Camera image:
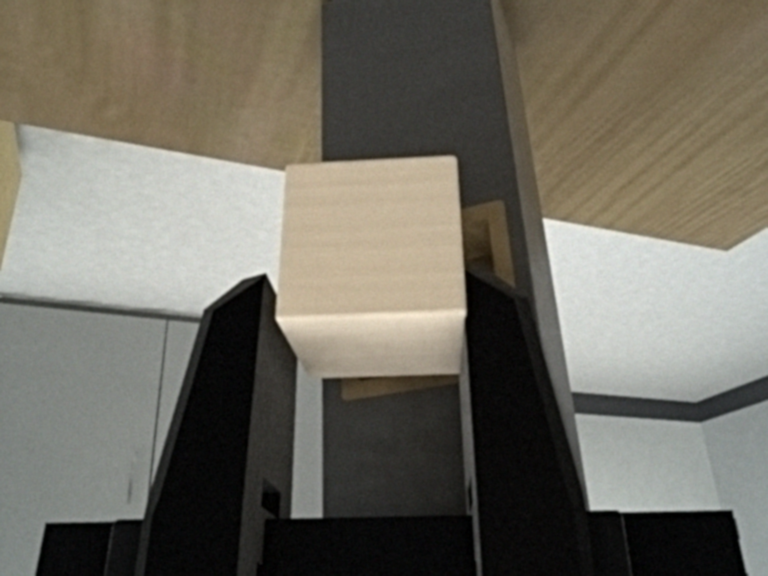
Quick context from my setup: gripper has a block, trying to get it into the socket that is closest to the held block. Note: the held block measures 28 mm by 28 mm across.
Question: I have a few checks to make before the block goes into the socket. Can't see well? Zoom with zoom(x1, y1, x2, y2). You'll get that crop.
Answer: zoom(160, 136, 600, 576)
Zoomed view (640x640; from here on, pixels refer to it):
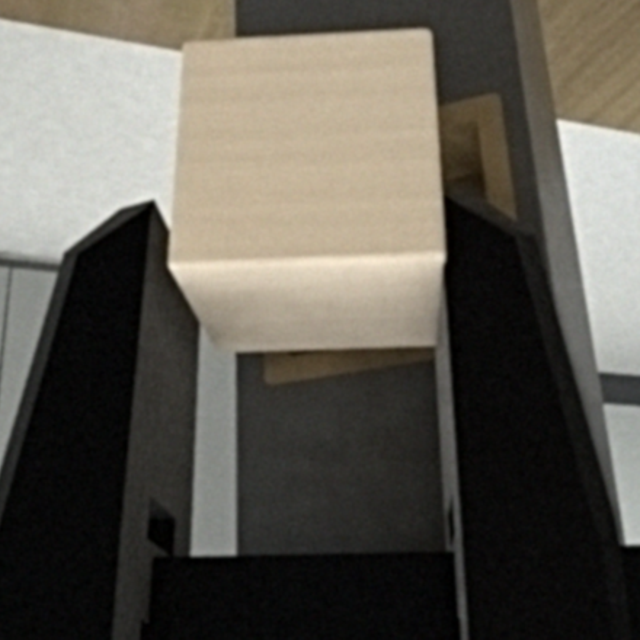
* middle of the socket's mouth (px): (383, 236)
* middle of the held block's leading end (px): (325, 247)
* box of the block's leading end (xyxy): [215, 149, 439, 354]
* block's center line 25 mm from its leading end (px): (307, 154)
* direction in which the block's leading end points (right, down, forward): [0.08, 0.43, 0.90]
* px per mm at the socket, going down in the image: 6.1
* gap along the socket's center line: 18.3 mm
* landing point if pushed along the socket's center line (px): (373, 293)
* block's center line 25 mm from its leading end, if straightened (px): (240, 165)
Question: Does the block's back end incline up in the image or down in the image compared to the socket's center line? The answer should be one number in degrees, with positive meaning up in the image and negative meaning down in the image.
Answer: 1
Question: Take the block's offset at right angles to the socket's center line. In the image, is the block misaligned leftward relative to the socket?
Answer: Yes
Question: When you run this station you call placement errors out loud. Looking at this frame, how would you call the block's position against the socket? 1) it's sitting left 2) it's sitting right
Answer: 1
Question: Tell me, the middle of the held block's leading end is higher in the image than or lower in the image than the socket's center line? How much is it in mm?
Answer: lower, 8.8 mm
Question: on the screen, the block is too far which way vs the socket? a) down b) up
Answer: a
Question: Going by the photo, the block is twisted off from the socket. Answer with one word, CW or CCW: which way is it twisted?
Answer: CW
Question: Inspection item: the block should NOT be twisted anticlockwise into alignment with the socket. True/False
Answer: False
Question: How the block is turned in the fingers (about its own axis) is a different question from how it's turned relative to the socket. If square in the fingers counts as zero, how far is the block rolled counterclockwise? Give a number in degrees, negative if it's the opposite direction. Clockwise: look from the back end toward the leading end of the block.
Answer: 0
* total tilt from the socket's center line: 18°
